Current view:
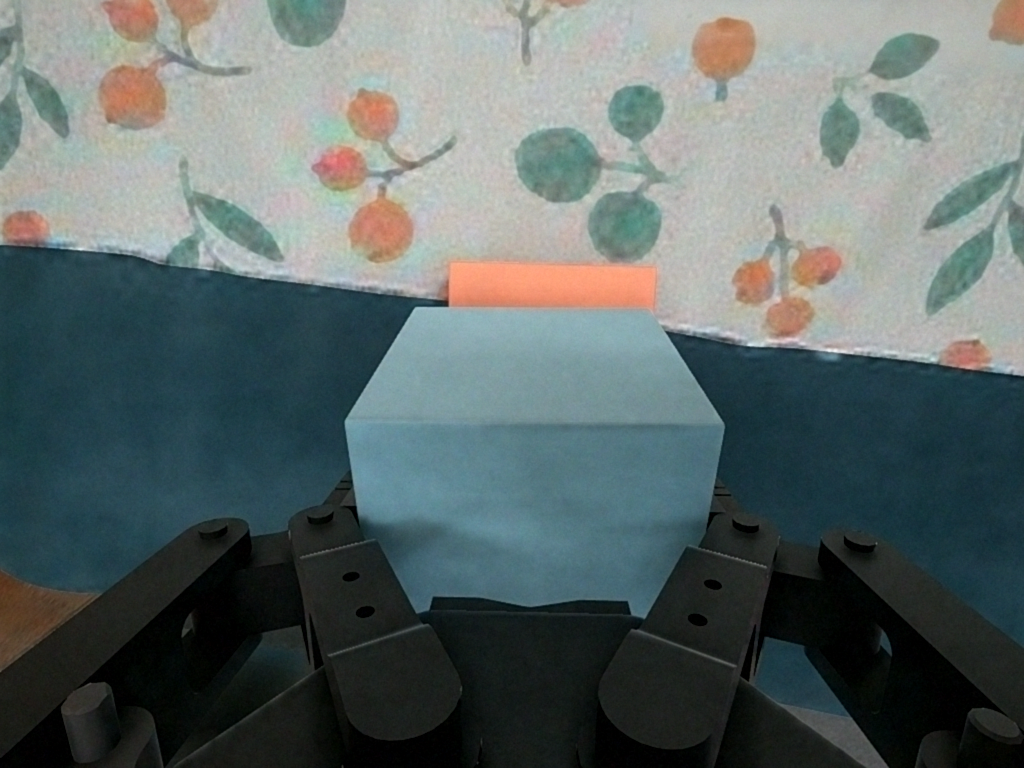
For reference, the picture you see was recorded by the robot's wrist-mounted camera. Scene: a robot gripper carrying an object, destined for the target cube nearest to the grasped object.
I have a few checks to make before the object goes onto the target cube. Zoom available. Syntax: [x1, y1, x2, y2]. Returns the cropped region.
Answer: [280, 160, 750, 630]
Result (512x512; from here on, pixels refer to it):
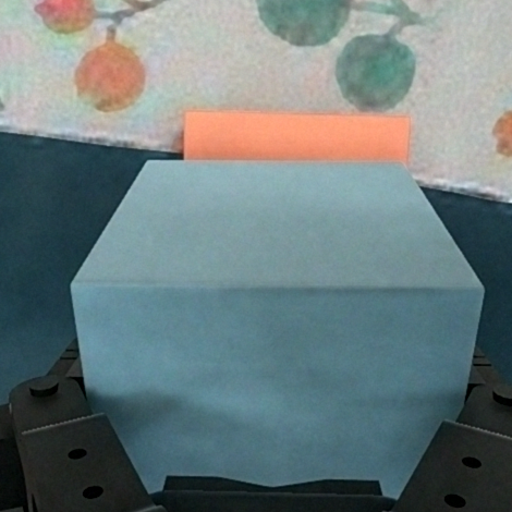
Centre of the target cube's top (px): (292,224)
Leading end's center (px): (272,274)
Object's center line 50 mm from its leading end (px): (272,381)
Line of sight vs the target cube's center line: 9°
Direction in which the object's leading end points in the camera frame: [0.03, -0.43, 0.90]
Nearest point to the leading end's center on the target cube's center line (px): (293,233)
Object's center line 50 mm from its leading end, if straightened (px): (269,330)
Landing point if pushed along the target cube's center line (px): (273,261)

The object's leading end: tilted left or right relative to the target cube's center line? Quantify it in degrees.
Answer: Left, 1°

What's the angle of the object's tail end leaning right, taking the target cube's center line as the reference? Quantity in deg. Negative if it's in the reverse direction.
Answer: 1

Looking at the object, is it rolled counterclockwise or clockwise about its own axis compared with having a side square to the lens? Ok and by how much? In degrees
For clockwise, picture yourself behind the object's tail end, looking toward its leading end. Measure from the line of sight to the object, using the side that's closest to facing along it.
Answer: 0°

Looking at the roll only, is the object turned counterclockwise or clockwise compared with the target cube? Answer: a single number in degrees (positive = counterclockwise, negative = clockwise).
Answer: 1

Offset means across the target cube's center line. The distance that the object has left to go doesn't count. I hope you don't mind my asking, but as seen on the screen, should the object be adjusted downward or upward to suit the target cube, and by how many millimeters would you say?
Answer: Upward, 12.1 mm

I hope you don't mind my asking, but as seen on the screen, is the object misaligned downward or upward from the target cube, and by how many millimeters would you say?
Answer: Downward, 12.1 mm

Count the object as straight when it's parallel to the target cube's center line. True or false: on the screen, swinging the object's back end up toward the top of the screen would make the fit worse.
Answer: False

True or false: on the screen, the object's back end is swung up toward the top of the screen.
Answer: False
